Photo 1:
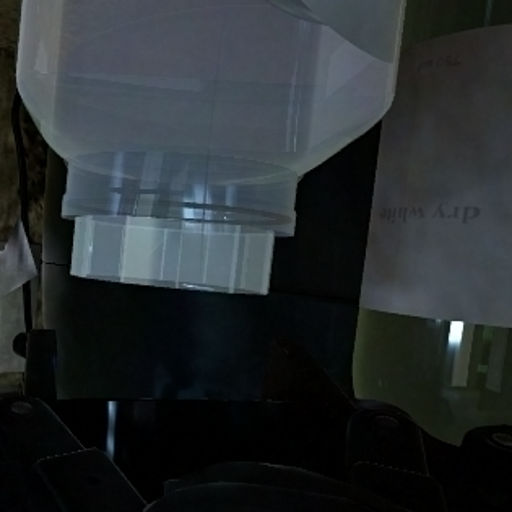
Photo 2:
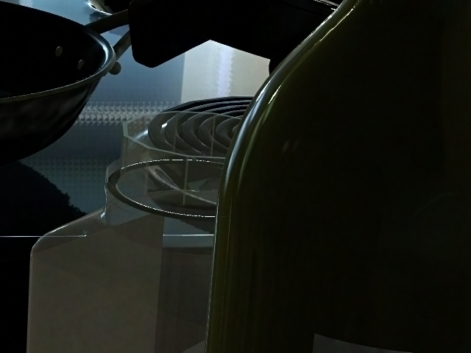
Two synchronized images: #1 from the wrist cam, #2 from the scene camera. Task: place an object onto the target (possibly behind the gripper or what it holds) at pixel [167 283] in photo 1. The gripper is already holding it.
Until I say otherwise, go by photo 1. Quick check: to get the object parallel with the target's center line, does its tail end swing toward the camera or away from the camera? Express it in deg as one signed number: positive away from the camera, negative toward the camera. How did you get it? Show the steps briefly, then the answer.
Leading end at (171,401)
10 mm back along its center line: (172,445)
If it were straight, that would be at (167,443)
The difference has a component of 2.7 px toward the camera
At about 1.2 px/mm, that's 2.7 / 1.2 = 2.3 mm
Its tail end leans asin(2.3 / 10) = 13° that way, so its leading end points away from the camera
So: 13
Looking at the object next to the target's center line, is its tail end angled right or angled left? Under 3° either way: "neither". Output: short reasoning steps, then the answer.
Leading end at (171,401)
10 mm back along its center line: (172,445)
If it were straight, that would be at (167,443)
The difference has a component of 5.2 px right
At about 4.43 px/mm, that's 5.2 / 4.43 = 1.2 mm
Its tail end leans asin(1.2 / 10) = 7° that way, so its leading end points left
So: Right
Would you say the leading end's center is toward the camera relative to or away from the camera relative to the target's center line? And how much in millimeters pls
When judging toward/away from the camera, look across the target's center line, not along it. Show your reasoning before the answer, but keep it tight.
Photo 1: leading end at (171,401), target at (167,283)
Photo 2: leading end at (244,43), target at (202,133)
Let g be the gap along the axis, d the offset away from photo 1's camera, and s the offset to the right in photo 1
s ≈ 3.8 mm
In photo 1 it looks 27.0 mm out along the axis: 1.0 g - 0.04 d = 27.0
In photo 2 it looks 10.5 mm across the axis (right is positive): -0.54 d + 0.84 s = 10.5
Solving: g = 26.5 mm, d = -13.5 mm
So: 13.5 mm toward
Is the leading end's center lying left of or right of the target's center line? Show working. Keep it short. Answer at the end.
Leading end at (171,401), target at (167,283)
Gap along the axis ≈ 26.6 mm
Pushed straight on, it lands at (183,287)
Its miss has a component of 15.9 px right
Scale that way ≈ 4.25 px/mm
Offset = 15.9 / 4.25 = 3.7 mm
So: Right
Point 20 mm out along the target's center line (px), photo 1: (159,362)
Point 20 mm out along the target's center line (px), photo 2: (207,69)
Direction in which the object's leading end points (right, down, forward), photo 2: [-0.31, 0.93, 0.18]
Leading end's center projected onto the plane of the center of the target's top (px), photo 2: (236,127)
